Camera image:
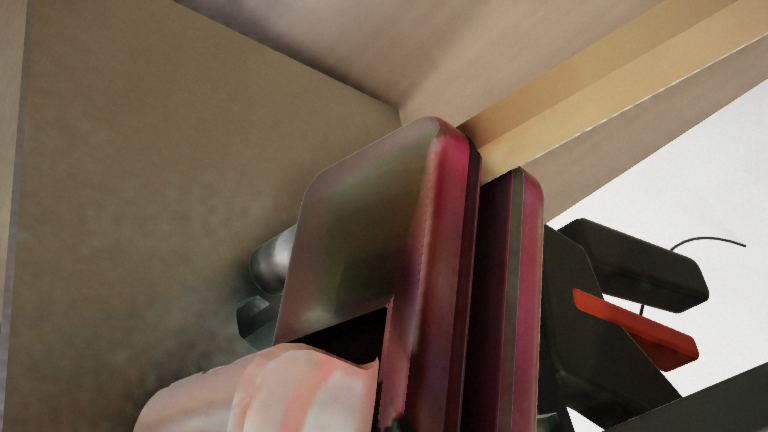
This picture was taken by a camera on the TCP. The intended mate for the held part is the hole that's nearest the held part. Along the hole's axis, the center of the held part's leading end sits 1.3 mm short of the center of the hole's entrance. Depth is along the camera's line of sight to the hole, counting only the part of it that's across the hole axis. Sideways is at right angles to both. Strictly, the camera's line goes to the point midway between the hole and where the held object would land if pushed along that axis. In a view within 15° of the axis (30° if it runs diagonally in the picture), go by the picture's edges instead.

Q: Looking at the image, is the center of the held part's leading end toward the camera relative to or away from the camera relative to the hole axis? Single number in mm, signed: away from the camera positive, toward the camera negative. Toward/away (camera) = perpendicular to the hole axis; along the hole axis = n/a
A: 5

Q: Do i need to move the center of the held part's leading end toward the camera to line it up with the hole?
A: yes

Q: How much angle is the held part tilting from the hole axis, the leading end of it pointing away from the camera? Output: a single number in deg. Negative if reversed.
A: 4.4

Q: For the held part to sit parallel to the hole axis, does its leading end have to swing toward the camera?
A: yes

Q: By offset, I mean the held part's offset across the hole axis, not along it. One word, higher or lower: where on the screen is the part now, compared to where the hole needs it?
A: higher

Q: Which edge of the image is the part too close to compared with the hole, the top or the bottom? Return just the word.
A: top

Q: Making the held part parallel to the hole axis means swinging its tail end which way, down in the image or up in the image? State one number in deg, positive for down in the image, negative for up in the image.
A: -3.9

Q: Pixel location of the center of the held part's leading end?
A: (267, 272)

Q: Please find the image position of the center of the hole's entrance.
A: (261, 324)

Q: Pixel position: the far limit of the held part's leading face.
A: (284, 261)

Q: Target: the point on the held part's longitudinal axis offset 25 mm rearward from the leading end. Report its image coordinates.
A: (403, 195)

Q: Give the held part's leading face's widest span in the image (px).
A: 53

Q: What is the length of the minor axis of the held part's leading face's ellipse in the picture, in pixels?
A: 39

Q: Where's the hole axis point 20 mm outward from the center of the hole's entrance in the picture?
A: (369, 253)

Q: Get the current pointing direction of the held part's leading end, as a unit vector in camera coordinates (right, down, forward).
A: [-0.68, 0.38, 0.63]

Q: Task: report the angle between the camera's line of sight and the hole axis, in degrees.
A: 45.0

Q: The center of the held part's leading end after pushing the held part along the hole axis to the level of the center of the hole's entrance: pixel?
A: (262, 276)
